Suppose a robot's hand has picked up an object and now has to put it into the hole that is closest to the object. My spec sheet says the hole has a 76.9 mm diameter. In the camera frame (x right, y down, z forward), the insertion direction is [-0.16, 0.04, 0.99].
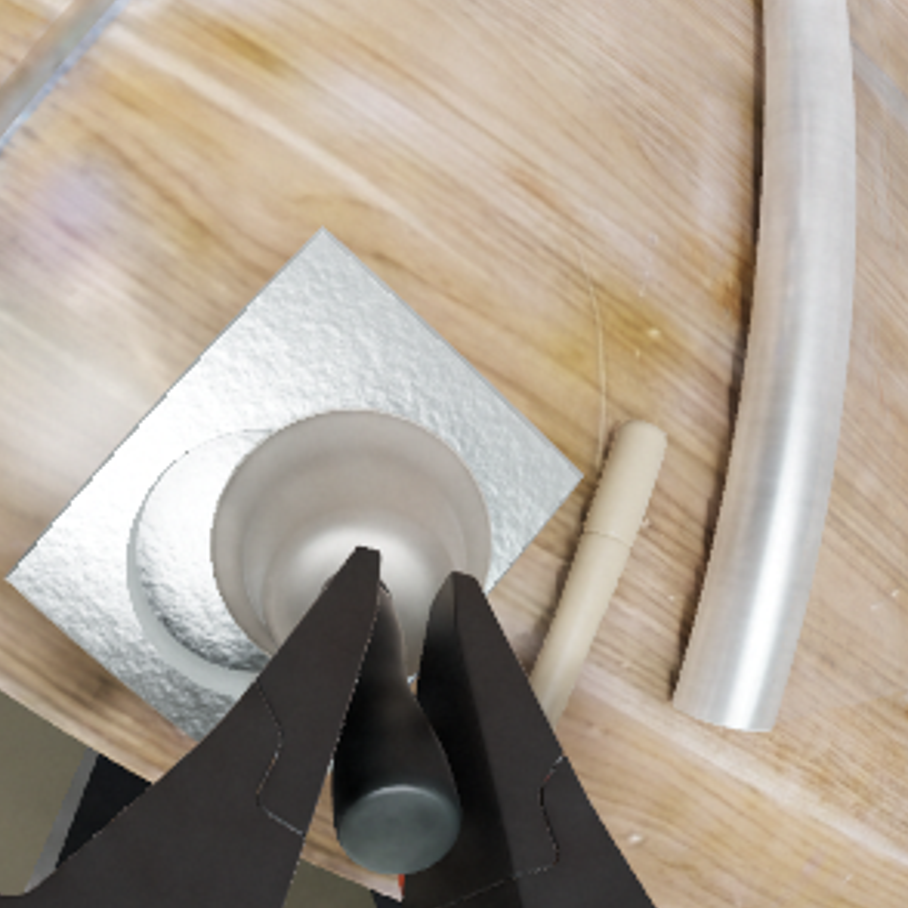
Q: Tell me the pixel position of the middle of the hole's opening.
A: (264, 568)
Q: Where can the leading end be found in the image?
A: (352, 548)
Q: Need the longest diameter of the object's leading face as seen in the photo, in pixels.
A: 282 px
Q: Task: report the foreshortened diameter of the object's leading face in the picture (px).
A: 270 px
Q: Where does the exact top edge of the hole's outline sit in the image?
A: (263, 428)
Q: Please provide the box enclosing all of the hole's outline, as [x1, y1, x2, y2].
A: [126, 428, 400, 699]
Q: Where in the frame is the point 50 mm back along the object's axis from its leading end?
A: (361, 608)
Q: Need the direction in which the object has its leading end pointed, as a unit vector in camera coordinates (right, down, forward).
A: [-0.03, -0.08, 1.00]
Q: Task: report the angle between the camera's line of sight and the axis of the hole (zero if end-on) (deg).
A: 9°
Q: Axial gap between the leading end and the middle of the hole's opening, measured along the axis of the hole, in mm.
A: Unclear when looking along the axis: about 0 to 19 mm. A look from the side would help.
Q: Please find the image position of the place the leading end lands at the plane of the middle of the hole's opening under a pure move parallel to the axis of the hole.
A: (346, 544)
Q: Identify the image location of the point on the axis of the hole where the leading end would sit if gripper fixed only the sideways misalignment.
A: (266, 572)
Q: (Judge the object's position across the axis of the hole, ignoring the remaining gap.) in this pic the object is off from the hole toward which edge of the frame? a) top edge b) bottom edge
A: a
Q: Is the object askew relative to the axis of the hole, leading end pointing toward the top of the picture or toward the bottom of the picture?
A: up
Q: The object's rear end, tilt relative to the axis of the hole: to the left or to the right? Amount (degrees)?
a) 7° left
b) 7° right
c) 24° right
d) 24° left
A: a
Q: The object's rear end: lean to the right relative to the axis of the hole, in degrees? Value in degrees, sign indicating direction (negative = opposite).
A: -7
